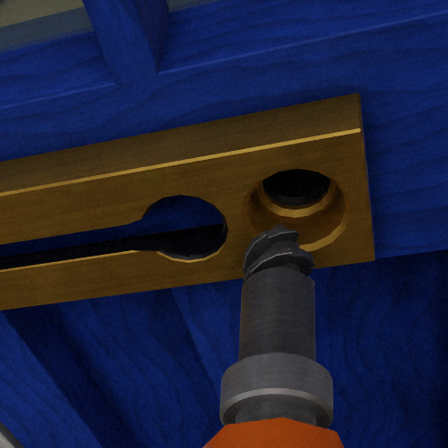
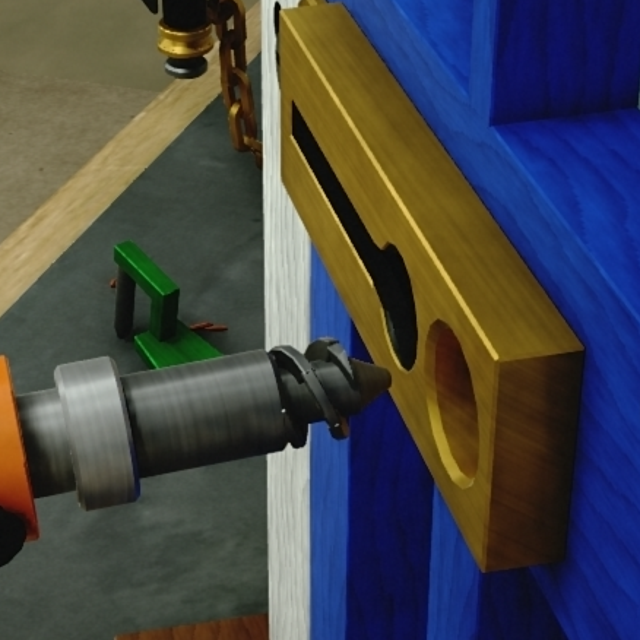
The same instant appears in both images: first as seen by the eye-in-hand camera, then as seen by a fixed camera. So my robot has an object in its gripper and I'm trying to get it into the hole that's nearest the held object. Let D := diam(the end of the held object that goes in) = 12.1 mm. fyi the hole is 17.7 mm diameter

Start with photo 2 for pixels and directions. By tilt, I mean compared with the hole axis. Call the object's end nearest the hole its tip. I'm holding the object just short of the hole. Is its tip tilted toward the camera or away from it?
Toward the camera.
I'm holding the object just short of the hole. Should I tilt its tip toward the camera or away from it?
Away from the camera.
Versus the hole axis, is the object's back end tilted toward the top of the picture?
No
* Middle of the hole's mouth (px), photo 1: (295, 211)
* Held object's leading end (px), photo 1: (279, 227)
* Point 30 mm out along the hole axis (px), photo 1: (293, 342)
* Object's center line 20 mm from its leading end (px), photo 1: (277, 321)
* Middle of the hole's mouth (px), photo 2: (453, 403)
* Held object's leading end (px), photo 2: (390, 377)
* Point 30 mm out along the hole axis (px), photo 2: (199, 438)
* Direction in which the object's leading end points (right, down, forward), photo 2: [0.98, -0.18, 0.05]
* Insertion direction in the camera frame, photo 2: [0.99, -0.13, 0.08]
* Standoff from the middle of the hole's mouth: 6.9 mm
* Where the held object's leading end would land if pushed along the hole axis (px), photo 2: (448, 369)
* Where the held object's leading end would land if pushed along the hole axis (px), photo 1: (280, 200)
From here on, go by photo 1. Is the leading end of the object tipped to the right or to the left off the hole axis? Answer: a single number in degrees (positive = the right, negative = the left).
0
